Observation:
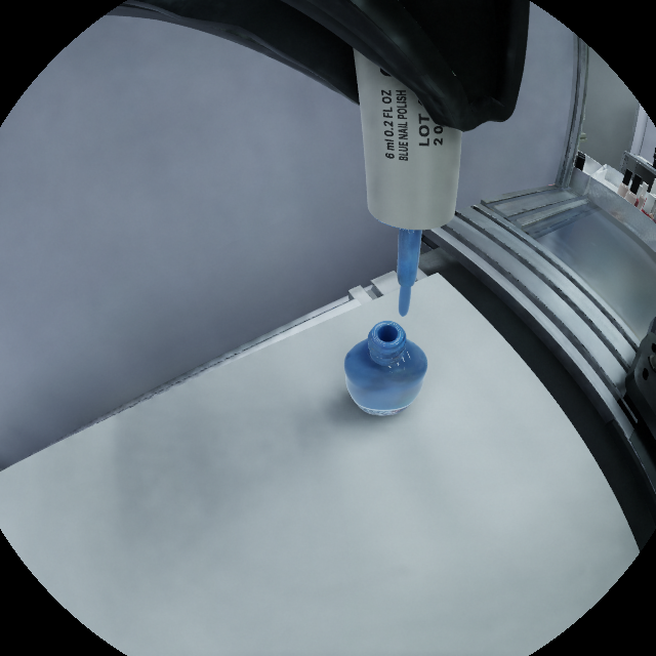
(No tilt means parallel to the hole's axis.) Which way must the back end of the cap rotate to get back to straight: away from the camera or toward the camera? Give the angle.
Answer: Away from the camera, 2°
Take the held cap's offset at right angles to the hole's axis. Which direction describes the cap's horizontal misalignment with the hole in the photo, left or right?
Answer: Right
